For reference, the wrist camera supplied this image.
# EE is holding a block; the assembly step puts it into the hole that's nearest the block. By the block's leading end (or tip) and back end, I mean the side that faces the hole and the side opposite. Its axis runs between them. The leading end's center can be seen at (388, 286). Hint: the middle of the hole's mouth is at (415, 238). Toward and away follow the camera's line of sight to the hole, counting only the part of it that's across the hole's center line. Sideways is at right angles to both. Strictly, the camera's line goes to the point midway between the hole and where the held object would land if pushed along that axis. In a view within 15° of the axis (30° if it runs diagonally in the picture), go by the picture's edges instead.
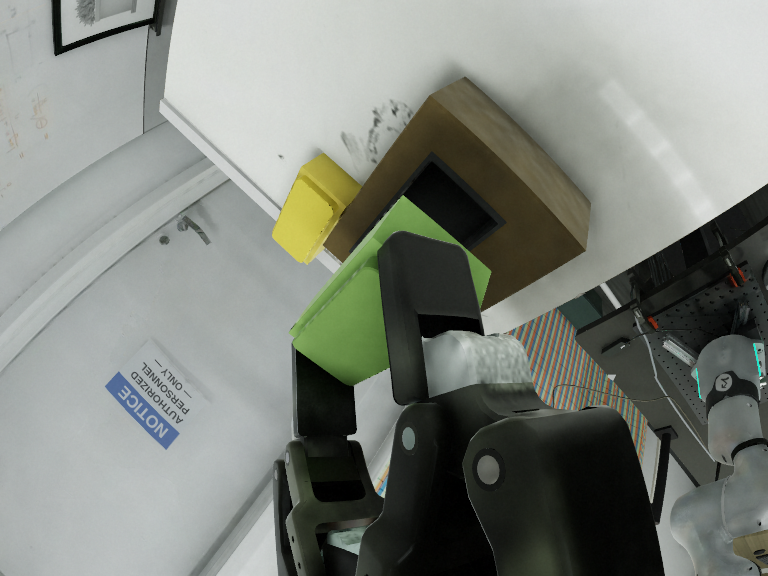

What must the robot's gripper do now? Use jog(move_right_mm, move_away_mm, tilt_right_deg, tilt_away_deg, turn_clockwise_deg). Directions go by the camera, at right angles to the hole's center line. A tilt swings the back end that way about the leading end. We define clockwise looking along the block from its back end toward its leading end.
jog(-2.6, 8.1, -6, 2, -1)

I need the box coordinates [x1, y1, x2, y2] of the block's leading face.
[314, 194, 491, 345]

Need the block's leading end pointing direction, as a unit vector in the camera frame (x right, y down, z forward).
[0.39, -0.67, 0.64]

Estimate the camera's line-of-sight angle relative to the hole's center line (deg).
43.1 degrees

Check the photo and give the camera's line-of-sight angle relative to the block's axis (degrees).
49.9 degrees

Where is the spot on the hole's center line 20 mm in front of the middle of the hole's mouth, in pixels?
(392, 267)

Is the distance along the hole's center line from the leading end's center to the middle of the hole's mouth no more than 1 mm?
No

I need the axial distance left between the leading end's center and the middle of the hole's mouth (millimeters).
34.6 mm

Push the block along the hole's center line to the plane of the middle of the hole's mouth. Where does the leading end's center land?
(430, 230)

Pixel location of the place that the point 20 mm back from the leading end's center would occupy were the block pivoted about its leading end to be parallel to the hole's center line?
(355, 328)
